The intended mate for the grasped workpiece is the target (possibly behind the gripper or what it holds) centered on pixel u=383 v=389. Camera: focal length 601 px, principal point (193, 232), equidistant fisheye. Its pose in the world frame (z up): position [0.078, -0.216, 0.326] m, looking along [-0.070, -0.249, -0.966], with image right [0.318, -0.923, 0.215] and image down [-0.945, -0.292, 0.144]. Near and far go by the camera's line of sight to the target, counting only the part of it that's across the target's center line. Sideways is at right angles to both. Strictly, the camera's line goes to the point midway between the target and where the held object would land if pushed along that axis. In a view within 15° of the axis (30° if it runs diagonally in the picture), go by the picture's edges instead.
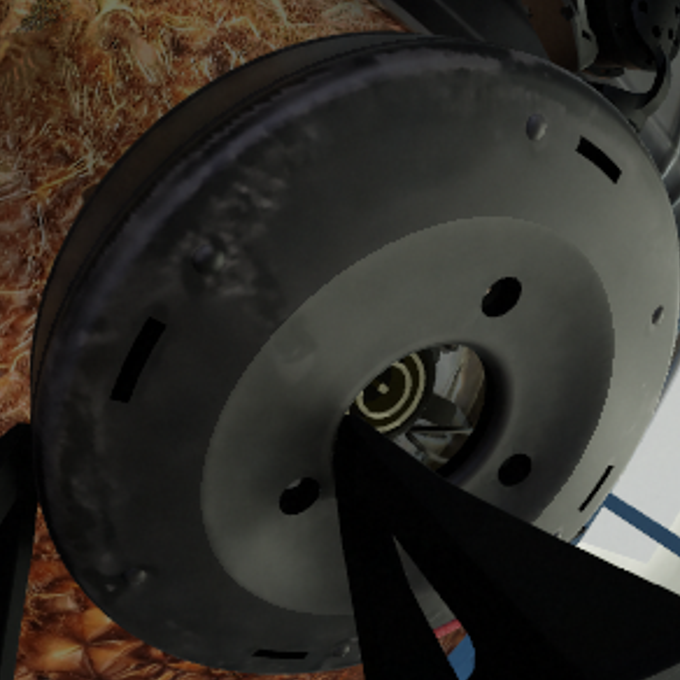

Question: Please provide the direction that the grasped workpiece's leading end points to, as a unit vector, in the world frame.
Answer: [0.14, 0.00, -0.99]

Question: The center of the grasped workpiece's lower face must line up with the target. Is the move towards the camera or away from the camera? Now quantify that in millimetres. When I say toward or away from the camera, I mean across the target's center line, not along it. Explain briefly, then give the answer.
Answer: Leading end at (376, 380), target at (383, 389)
Gap along the axis ≈ 13.4 mm
Pushed straight on, it lands at (350, 361)
Its miss has a component of 43.5 px towards the camera
Scale that way ≈ 3.07 px/mm
Offset = 43.5 / 3.07 = 14.2 mm
So: Away, 14.2 mm

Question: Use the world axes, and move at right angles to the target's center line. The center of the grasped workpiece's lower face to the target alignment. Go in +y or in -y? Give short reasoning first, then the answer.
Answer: Move down in the image ≈ 0.7 mm, along [-0.94, 0.33, 0.00]
Move away from the camera ≈ 14.2 mm, along [-0.33, -0.94, 0.00]
y: 0.7 × 0.33 + 14.2 × -0.94 = -13.1 mm
So: -y

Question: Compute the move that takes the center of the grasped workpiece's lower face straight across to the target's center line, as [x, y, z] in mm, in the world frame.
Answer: [-5.2, -13.2, 0.0]

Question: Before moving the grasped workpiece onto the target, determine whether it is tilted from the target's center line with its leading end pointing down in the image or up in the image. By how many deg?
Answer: Up, 8°

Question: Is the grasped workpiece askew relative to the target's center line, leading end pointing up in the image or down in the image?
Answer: Up

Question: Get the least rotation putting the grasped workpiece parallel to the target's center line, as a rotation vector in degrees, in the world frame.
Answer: [0, 8, 0]

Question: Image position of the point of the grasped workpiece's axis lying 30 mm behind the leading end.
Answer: (440, 453)

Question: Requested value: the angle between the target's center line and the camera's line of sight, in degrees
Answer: 38°

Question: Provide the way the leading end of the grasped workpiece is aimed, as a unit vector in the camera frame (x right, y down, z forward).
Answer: [-0.17, -0.28, 0.95]
